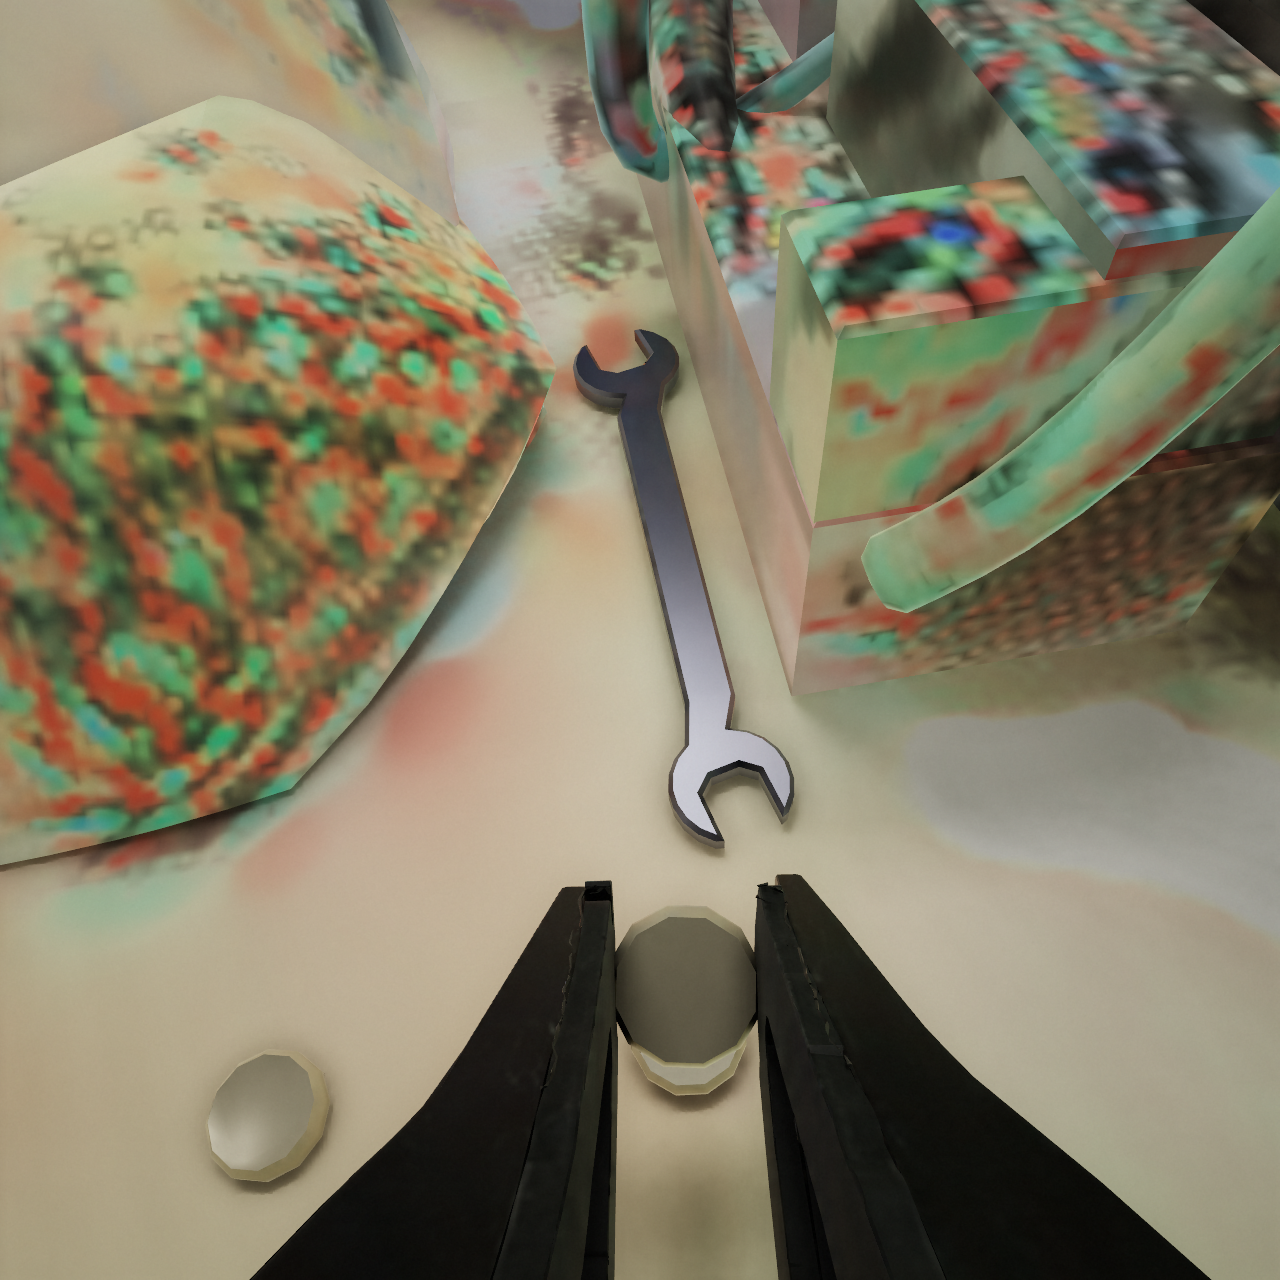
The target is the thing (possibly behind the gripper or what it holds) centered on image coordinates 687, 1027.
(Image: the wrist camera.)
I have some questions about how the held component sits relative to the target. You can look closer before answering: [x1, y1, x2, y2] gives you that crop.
[470, 890, 810, 1230]
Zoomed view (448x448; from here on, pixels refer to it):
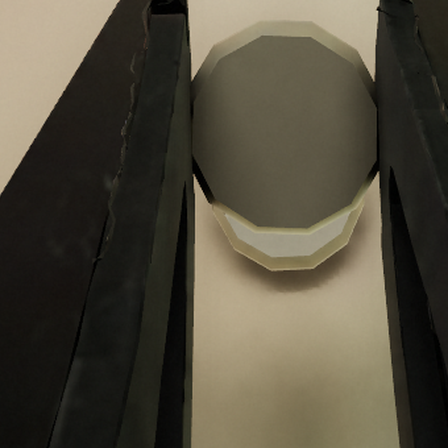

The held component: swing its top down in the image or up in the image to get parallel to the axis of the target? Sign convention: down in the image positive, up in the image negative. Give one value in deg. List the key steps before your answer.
Leading end at (283, 117)
10 mm back along its center line: (286, 149)
If it were straight, that would be at (279, 81)
The difference has a component of 63.9 px down in the image
At about 13.93 px/mm, that's 63.9 / 13.93 = 4.6 mm
Its top leans asin(4.6 / 10) = 27° that way, so its leading end points up in the image
Answer: -27

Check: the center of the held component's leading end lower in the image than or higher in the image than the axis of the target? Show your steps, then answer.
Leading end at (283, 117), target at (286, 180)
Gap along the axis ≈ 32.1 mm
Pushed straight on, it lands at (291, 201)
Its miss has a component of 20.5 px down in the image
Scale that way ≈ 10.29 px/mm
Offset = 20.5 / 10.29 = 2.0 mm
Answer: Lower

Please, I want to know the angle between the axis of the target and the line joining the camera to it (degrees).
12

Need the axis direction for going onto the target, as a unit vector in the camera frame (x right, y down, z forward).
[0.07, 0.57, 0.82]

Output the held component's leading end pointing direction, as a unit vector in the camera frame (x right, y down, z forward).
[0.02, 0.13, 0.99]

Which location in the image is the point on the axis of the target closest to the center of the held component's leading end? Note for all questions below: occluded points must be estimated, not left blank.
(277, 92)
